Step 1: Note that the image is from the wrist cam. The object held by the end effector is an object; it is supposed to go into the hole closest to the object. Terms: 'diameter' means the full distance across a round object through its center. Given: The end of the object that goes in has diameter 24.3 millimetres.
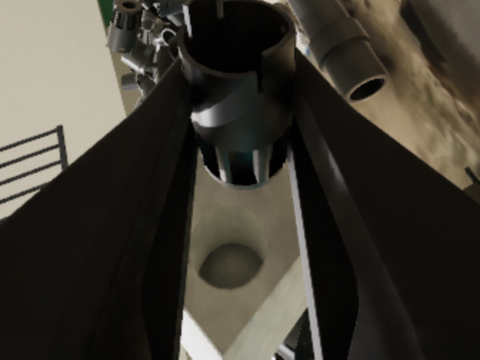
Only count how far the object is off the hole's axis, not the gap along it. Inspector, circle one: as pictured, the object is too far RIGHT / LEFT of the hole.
Right
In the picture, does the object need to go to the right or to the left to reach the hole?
It needs to go to the left.
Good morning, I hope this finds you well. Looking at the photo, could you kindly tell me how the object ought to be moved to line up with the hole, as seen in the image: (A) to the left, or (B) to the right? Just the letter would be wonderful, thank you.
A
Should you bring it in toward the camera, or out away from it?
Out away from it
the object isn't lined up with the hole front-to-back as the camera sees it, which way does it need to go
back, away from the camera
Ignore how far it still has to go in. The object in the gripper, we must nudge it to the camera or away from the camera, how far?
Away from the camera, 6 mm.
